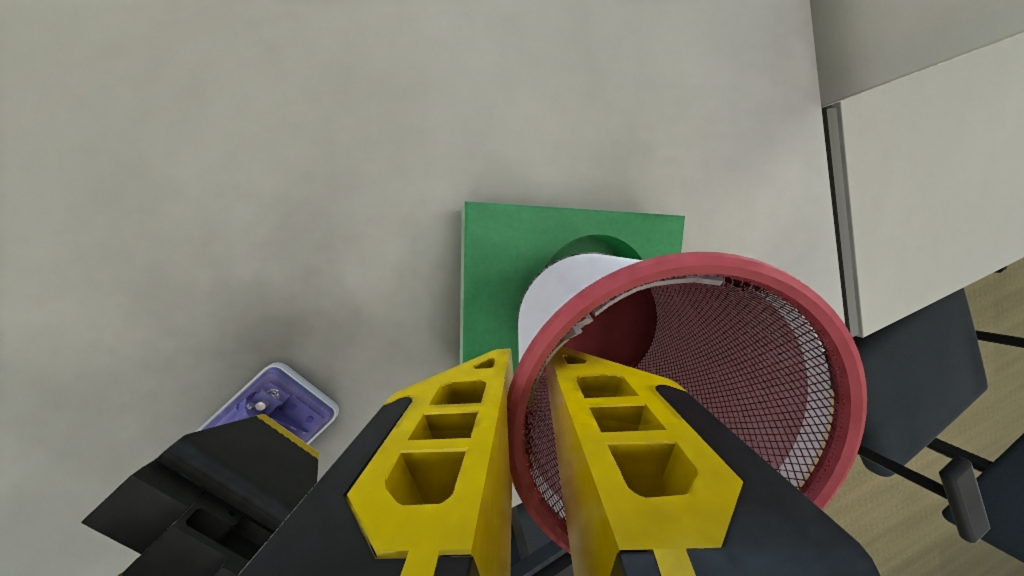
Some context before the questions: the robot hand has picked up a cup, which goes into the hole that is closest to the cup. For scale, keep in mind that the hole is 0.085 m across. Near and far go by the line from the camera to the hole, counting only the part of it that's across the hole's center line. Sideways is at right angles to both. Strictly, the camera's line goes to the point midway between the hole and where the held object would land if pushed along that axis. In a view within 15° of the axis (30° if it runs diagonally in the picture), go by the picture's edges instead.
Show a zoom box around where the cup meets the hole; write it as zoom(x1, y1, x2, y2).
zoom(460, 160, 770, 470)
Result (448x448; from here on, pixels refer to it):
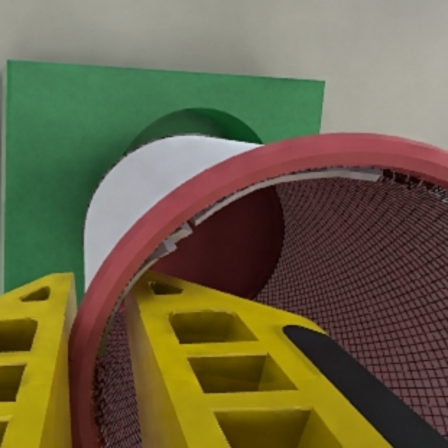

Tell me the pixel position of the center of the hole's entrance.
(196, 199)

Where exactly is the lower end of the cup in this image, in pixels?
(183, 234)

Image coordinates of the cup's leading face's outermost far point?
(270, 274)

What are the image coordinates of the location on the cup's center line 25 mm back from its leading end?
(202, 256)

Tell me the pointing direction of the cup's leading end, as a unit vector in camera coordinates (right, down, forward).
[-0.01, -0.18, 0.98]

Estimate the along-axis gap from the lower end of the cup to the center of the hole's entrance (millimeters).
30.5

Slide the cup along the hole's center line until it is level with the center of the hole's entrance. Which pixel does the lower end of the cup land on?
(153, 218)

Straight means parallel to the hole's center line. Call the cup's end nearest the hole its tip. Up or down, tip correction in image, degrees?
Down 7°

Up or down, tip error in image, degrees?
Up 7°

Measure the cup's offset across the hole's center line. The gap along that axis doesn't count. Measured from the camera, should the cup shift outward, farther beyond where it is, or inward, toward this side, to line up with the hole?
Outward

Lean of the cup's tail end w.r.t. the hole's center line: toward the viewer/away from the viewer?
Toward

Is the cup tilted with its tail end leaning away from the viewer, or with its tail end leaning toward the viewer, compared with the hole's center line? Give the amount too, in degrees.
9° toward
